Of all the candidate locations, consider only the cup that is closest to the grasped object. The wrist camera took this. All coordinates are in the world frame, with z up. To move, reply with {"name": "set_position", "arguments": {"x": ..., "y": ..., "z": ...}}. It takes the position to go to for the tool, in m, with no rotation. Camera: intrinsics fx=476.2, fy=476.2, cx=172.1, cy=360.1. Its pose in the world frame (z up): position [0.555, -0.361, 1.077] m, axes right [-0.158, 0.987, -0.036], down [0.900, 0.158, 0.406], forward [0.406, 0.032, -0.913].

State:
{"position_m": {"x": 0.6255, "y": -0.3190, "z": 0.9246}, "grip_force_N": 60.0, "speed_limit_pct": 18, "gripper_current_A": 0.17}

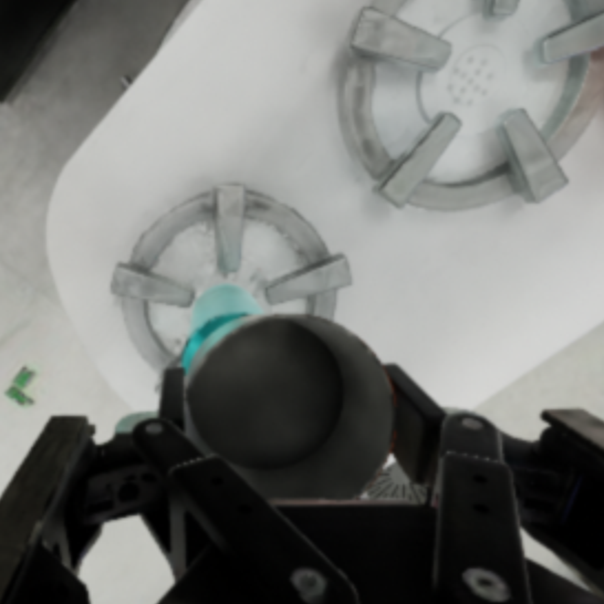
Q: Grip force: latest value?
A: 60.0 N
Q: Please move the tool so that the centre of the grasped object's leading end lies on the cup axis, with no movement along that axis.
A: {"name": "set_position", "arguments": {"x": 0.6211, "y": -0.3301, "z": 0.9246}}
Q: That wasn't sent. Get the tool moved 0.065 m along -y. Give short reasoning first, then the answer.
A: Now at {"x": 0.6255, "y": -0.3190, "z": 0.9246}
Move by {"x": 0.0000, "y": -0.0650, "z": 0.0000}
x: 0.6255 + 0.0000 = 0.6255
y: -0.3190 - 0.0650 = -0.3840
z: 0.9246 + 0.0000 = 0.9246
=> {"name": "set_position", "arguments": {"x": 0.6255, "y": -0.3840, "z": 0.9246}}
